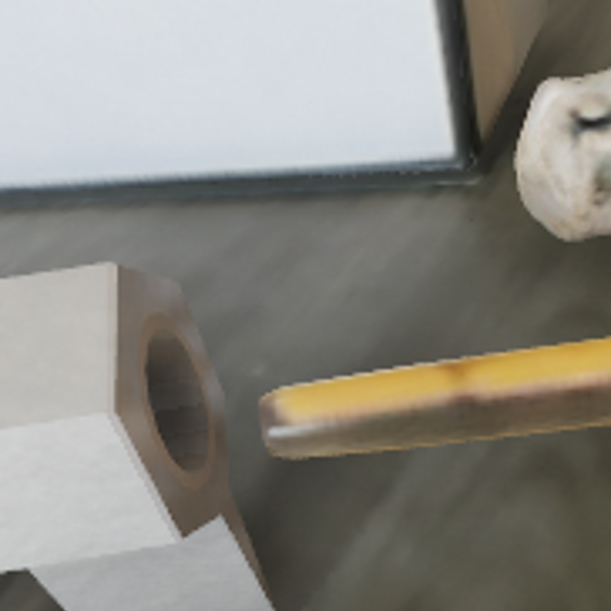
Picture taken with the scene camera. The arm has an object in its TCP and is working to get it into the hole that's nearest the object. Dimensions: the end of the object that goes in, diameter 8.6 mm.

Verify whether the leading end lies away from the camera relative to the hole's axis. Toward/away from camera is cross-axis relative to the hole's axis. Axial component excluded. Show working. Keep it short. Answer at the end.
Leading end at (268, 425), hole at (180, 402)
Gap along the axis ≈ 6.5 mm
Pushed straight in, it lands at (207, 435)
Its miss has a component of 19.4 px away from the camera
Scale that way ≈ 3.48 px/mm
Offset = 19.4 / 3.48 = 5.6 mm
Answer: Yes
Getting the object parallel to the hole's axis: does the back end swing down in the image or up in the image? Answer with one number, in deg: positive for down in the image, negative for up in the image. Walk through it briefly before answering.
Leading end at (268, 425)
30 mm back along its center line: (545, 389)
If it were straight, that would be at (544, 381)
The difference has a component of 8.2 px down in the image
At about 9.32 px/mm, that's 8.2 / 9.32 = 0.9 mm
Its back end leans asin(0.9 / 30) = 2° that way, so its leading end points up in the image
Answer: -2
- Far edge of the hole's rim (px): (205, 400)
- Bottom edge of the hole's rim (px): (196, 474)
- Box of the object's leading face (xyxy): [257, 391, 277, 459]
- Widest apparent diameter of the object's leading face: 69 px
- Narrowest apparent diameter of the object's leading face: 17 px
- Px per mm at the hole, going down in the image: 10.3
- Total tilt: 2 degrees
